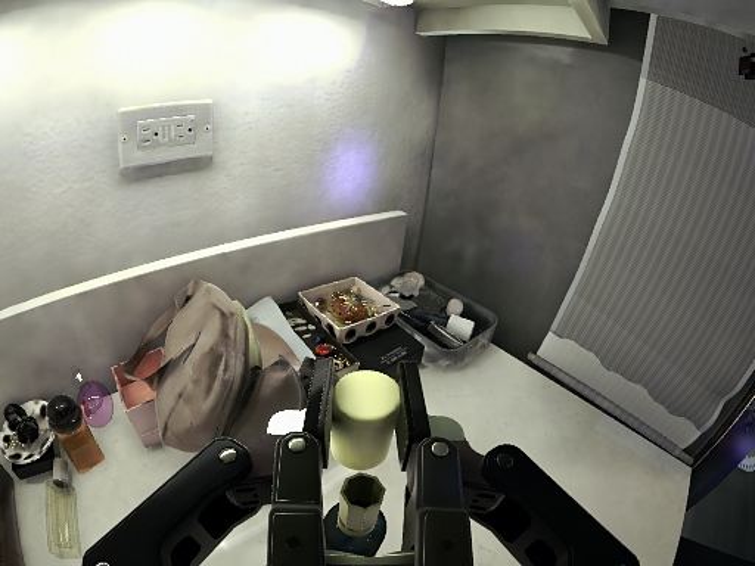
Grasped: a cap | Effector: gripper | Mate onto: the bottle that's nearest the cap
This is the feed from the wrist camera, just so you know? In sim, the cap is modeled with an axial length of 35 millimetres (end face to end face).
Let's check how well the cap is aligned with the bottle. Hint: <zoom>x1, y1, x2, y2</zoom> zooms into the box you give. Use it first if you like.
<zoom>280, 360, 470, 550</zoom>
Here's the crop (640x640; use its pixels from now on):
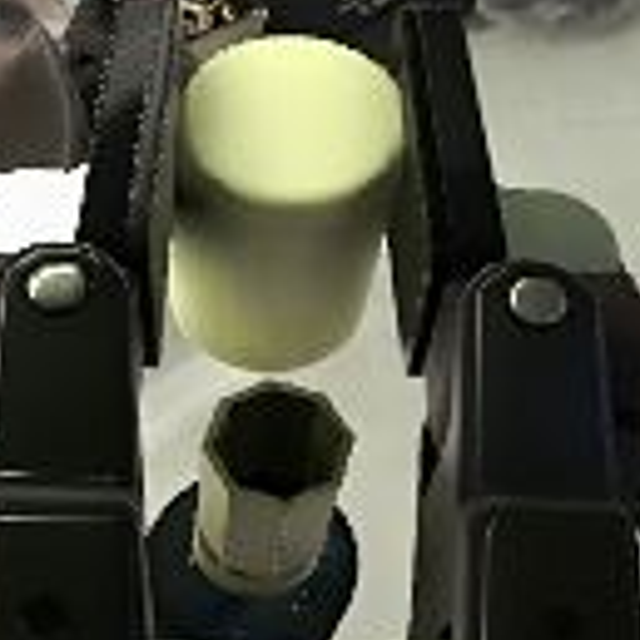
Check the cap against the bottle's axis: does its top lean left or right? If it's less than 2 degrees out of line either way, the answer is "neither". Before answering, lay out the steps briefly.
Leading end at (268, 294)
30 mm back along its center line: (283, 143)
If it were straight, that would be at (287, 145)
The difference has a component of 3.9 px left
At about 9.34 px/mm, that's 3.9 / 9.34 = 0.4 mm
Its top leans asin(0.4 / 30) = 1° that way, so its leading end points right
So: neither
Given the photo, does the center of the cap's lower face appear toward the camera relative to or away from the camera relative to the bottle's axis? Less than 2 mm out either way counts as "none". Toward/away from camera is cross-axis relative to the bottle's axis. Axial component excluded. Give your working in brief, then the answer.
Leading end at (268, 294), bottle at (279, 443)
Gap along the axis ≈ 21.9 mm
Pushed straight on, it lands at (258, 374)
Its miss has a component of 64.6 px away from the camera
Scale that way ≈ 6.11 px/mm
Offset = 64.6 / 6.11 = 10.6 mm
So: Away
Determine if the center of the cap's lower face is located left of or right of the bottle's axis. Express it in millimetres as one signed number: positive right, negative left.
-4.2
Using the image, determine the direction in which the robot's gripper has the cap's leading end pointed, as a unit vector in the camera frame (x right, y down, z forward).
[-0.09, 0.88, 0.47]
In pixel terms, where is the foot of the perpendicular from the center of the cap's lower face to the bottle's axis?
(292, 369)
